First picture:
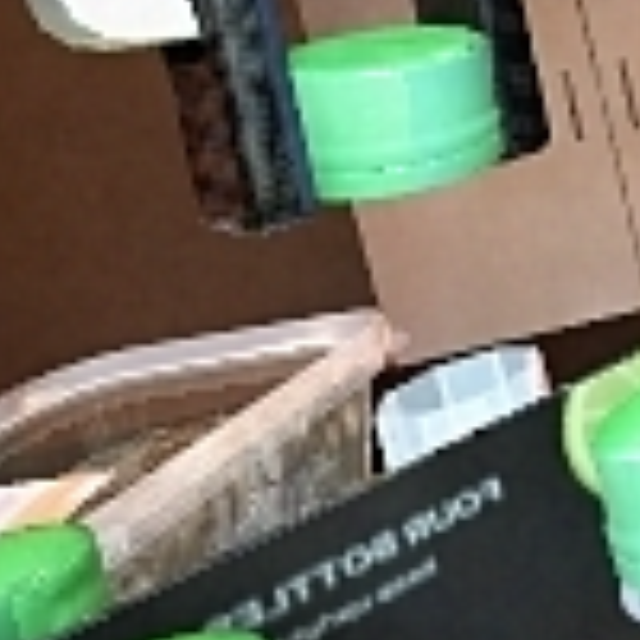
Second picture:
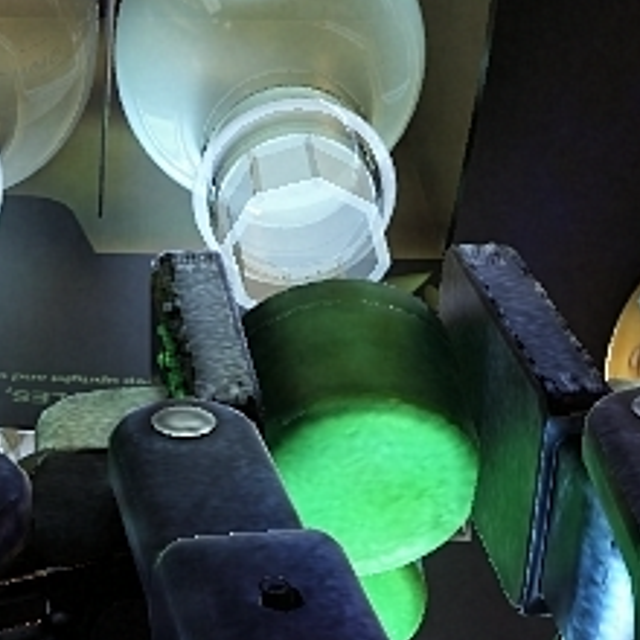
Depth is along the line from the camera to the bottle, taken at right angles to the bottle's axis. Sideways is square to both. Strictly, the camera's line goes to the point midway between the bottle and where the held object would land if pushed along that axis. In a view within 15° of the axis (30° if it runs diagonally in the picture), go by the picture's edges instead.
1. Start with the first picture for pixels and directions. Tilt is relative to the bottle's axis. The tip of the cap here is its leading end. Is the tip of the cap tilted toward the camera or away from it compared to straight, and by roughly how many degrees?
Away from the camera, 8°

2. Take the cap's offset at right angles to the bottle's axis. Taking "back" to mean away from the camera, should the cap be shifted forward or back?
forward

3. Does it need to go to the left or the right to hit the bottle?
right

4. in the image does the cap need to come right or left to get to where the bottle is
right

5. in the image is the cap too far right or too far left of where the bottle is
too far left

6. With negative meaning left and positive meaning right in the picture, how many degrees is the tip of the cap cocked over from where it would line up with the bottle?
-6°

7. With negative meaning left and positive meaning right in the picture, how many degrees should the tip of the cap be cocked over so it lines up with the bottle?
6°

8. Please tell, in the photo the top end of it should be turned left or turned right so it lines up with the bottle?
left
